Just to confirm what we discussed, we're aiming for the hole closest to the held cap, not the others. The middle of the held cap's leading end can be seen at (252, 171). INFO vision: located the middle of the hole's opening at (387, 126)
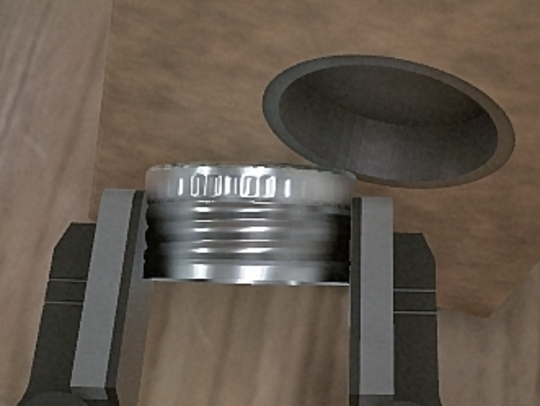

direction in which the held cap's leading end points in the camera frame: [0.02, -0.99, 0.11]
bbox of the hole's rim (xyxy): [279, 64, 498, 181]
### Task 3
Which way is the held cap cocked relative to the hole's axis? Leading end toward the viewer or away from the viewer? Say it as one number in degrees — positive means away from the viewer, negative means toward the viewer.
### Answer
-22
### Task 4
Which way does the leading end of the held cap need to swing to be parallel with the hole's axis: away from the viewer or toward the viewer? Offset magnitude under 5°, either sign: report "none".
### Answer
away
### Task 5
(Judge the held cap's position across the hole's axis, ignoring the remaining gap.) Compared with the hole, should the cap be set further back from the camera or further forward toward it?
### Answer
Further forward
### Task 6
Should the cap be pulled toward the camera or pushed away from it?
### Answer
pulled
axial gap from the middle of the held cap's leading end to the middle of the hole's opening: 0.73 cm
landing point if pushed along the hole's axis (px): (261, 134)
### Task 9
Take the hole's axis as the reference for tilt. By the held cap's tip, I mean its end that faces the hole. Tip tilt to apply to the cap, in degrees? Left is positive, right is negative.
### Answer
-10°
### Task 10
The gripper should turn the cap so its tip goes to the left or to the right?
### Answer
So the tip goes to the right.
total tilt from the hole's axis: 24°
